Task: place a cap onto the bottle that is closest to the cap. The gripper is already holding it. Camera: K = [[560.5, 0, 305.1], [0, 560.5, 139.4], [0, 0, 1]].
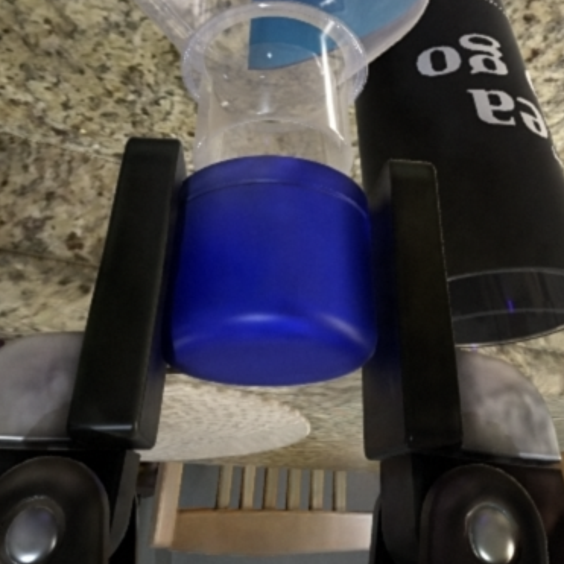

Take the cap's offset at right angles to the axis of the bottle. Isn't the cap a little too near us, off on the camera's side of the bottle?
No

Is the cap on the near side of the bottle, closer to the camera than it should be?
No

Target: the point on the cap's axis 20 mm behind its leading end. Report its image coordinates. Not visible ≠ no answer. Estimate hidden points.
[267, 338]

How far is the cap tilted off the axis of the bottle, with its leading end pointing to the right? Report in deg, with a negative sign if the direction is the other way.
0.4

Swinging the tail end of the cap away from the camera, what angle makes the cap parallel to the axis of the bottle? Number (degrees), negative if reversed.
-0.3

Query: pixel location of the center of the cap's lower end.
[270, 210]

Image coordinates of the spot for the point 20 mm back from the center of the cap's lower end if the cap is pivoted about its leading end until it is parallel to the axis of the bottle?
[268, 338]

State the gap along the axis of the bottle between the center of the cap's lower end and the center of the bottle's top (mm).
5.9 mm

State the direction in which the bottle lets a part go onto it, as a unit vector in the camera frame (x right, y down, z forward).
[-0.02, -0.80, 0.60]

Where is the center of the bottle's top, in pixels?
[273, 163]

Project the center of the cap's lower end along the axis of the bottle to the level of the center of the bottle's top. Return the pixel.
[271, 178]
